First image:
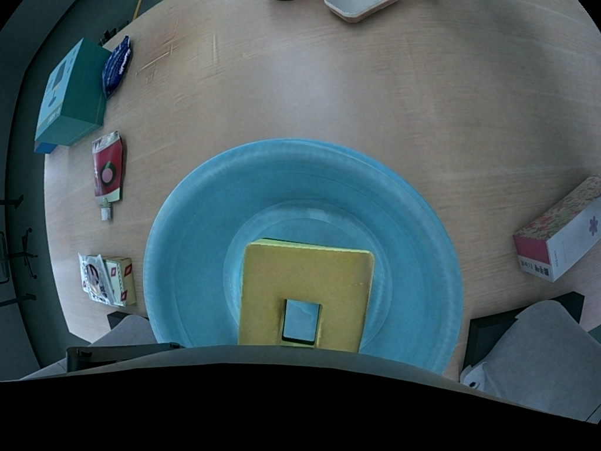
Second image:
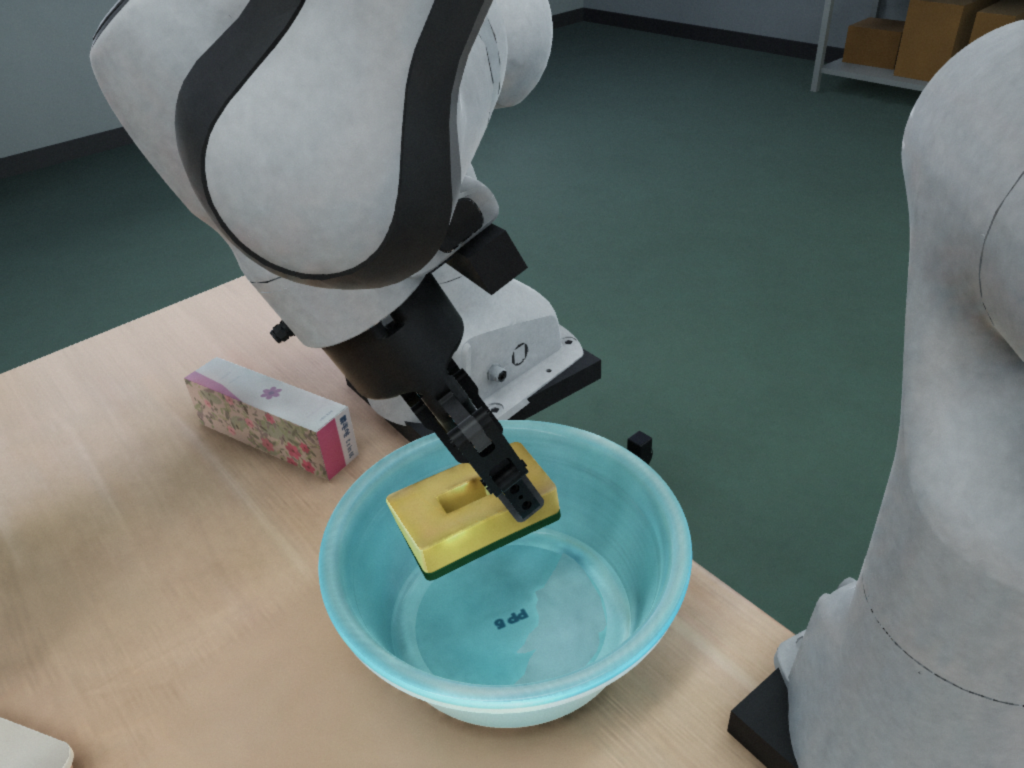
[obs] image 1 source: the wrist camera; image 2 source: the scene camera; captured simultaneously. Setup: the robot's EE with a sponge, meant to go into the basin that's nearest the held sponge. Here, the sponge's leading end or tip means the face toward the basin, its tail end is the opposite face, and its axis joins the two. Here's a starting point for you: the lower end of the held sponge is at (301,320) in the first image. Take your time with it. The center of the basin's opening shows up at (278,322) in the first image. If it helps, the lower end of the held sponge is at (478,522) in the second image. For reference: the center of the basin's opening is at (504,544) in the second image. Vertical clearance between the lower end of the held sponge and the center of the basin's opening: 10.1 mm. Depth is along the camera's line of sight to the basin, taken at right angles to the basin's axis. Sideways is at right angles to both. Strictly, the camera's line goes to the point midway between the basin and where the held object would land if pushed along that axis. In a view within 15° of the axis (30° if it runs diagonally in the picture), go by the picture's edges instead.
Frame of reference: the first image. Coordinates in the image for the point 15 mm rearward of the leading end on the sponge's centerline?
(299,329)
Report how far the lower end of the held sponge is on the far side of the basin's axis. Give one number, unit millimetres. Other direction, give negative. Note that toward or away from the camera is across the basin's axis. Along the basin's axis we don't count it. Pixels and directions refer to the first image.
-16
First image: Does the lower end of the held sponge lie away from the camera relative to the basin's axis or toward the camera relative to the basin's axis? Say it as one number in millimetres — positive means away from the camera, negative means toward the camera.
-16
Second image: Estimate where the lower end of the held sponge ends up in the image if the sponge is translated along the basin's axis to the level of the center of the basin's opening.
(480,533)
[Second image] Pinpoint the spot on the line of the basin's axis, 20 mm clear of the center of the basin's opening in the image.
(502,523)
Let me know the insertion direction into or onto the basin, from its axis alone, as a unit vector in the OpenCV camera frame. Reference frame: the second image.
[0.06, 0.81, 0.59]
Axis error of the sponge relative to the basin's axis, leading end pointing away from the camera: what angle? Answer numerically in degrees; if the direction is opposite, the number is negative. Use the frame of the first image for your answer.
8
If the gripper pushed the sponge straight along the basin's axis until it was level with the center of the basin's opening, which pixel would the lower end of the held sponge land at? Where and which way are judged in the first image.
(304,314)
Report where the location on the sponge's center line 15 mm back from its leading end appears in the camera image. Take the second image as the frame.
(474,505)
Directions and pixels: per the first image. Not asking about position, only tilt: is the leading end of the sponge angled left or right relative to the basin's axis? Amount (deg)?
left, 5°
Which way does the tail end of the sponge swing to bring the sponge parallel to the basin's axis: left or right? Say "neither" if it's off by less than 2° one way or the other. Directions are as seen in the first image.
left
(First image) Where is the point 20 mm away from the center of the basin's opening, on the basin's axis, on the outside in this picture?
(269,335)
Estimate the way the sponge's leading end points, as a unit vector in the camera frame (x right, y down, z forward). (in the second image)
[0.19, 0.84, 0.51]
